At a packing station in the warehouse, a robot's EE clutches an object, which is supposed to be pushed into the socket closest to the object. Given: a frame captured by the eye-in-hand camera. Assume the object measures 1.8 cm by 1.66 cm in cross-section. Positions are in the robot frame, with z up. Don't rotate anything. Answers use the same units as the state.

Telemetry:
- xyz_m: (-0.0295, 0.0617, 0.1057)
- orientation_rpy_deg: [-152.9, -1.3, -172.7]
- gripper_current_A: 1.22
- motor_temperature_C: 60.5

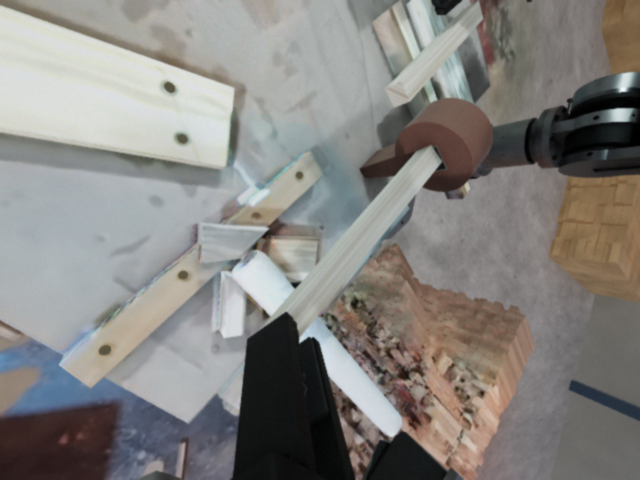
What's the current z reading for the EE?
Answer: 0.1057
